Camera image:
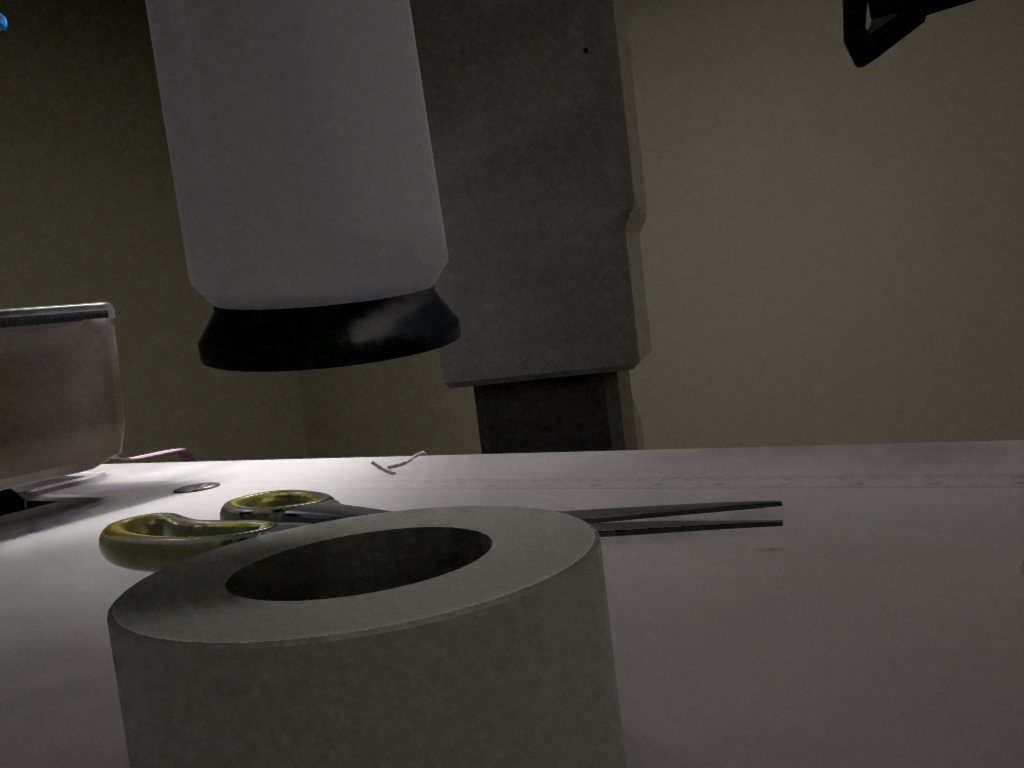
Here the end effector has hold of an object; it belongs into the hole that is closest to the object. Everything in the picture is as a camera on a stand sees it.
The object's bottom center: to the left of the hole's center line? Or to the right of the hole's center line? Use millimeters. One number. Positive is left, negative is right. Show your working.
Bottom at [333, 345], hole at [361, 559]
Gap along the axis ≈ 37.2 mm
Pushed straight in, it lands at [362, 559]
Its miss has a component of 0.8 px right
Scale that way ≈ 5.88 px/mm
Offset = 0.8 / 5.88 = 0.1 mm
So: -0.1
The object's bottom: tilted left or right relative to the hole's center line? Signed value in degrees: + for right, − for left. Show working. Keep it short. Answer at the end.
Bottom at [333, 345]
50 mm back along its center line: [299, 36]
If it were straight, that would be at [293, 46]
The difference has a component of 7.2 px right
At about 6.24 px/mm, that's 7.2 / 6.24 = 1.2 mm
Its tail end leans asin(1.2 / 50) = 1° that way, so its bottom points left
So: -1
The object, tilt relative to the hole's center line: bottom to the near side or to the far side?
far side
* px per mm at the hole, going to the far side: 1.3
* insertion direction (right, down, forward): [0.12, 0.99, 0.08]
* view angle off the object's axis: 81°
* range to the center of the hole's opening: 17.7 cm
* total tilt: 8°
